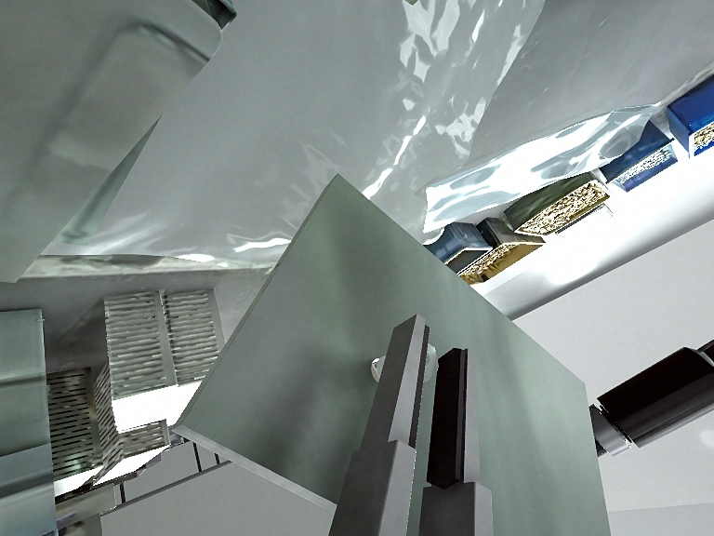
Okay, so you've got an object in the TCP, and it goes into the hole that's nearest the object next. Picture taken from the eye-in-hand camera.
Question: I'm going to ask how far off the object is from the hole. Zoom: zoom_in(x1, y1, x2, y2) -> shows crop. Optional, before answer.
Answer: zoom_in(320, 320, 420, 420)
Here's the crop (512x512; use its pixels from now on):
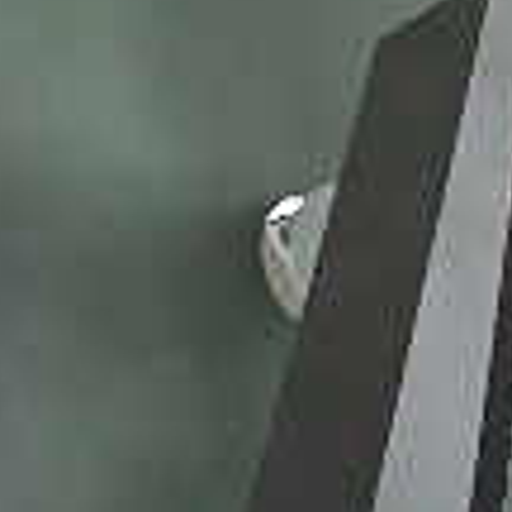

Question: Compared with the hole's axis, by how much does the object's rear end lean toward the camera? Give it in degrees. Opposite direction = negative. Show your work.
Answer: If it were straight, the object would be seen about 44° from end-on
It's seen about 37° from end-on
Its rear end leans 44 - 37 = 7° toward the camera, so its leading end points away from the camera
Final answer: 7

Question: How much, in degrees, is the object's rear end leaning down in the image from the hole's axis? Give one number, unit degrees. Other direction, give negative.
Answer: 3
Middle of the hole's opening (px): (314, 262)
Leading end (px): (338, 252)
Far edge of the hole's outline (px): (358, 245)
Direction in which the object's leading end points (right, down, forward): [-0.52, 0.38, 0.77]
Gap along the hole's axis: 3.4 mm
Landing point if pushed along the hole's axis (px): (313, 261)
